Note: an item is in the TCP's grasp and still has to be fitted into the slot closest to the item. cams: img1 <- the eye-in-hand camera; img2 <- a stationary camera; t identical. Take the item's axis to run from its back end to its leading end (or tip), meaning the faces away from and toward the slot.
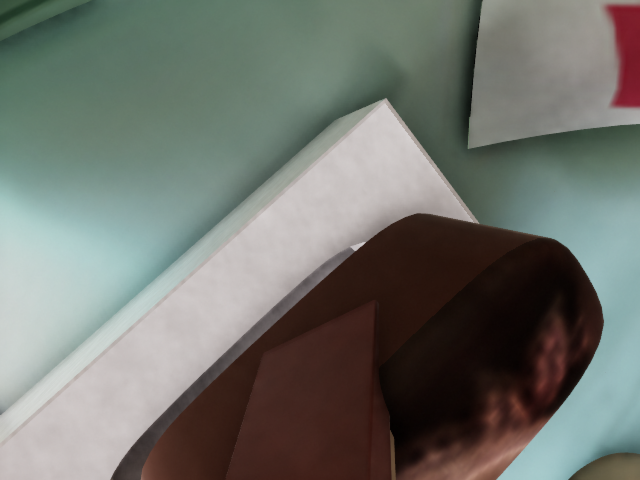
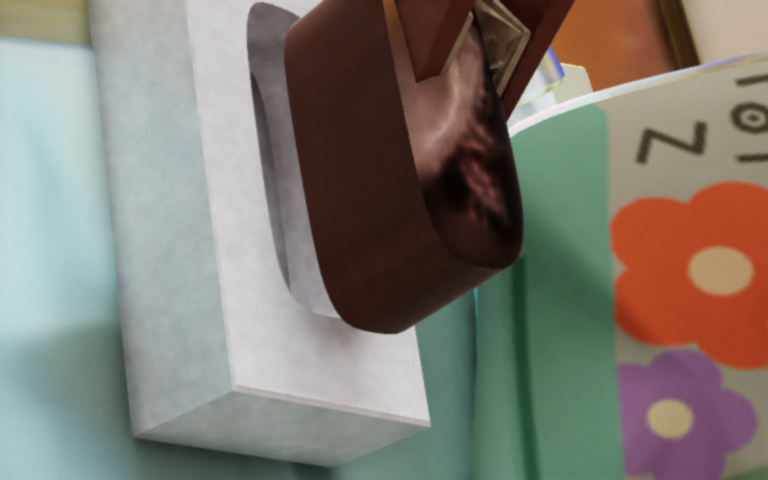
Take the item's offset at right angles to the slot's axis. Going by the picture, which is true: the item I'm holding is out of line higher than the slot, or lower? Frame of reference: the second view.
lower

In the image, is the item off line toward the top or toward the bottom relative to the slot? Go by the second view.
Toward the bottom

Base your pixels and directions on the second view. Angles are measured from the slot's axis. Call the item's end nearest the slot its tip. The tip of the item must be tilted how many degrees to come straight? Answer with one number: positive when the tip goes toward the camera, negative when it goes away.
+5°

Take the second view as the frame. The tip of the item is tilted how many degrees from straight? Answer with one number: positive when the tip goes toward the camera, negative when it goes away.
-5°

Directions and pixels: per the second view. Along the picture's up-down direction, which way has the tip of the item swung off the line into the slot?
Downward

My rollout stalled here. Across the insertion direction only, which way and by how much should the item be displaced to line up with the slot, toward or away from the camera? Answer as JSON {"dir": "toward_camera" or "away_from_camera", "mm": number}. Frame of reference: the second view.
{"dir": "away_from_camera", "mm": 3}

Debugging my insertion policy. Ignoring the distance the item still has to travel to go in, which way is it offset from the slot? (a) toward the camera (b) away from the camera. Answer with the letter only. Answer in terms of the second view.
a

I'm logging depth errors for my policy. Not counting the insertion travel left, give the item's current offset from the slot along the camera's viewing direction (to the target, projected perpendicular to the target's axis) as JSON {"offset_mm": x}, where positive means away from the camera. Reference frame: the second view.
{"offset_mm": -3}
